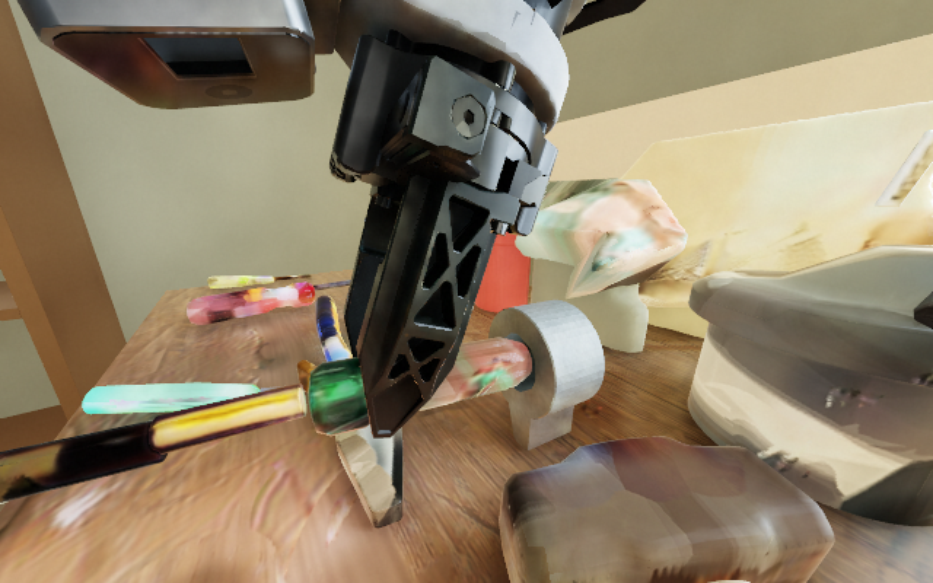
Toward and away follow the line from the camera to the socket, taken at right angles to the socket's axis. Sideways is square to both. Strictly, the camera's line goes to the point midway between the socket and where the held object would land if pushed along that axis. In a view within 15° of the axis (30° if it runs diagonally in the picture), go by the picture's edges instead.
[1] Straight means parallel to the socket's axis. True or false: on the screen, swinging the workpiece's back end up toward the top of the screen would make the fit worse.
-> True
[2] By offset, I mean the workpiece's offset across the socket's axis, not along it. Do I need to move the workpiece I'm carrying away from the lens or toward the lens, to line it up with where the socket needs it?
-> I need to move it away from the lens.
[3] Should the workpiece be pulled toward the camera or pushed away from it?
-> pushed
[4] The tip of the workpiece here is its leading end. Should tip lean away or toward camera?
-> away
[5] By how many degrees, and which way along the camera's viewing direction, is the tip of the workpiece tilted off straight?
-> 2° toward the camera
